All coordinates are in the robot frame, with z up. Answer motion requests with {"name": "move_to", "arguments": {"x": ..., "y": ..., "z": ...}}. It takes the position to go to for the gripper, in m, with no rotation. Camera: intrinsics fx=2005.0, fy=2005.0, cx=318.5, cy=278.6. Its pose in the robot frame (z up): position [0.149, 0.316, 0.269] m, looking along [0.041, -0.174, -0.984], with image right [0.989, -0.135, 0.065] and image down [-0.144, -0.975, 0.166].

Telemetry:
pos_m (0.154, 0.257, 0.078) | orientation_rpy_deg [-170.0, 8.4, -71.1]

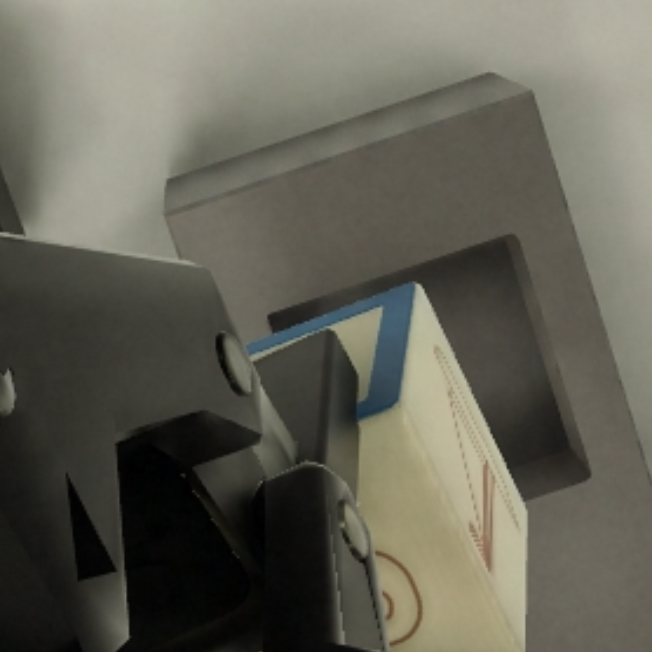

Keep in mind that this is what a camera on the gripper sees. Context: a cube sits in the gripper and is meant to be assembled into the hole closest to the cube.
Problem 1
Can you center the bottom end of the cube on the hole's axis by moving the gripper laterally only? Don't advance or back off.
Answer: {"name": "move_to", "arguments": {"x": 0.166, "y": 0.254, "z": 0.078}}
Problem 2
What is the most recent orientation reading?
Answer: [-170.0, 8.4, -71.1]
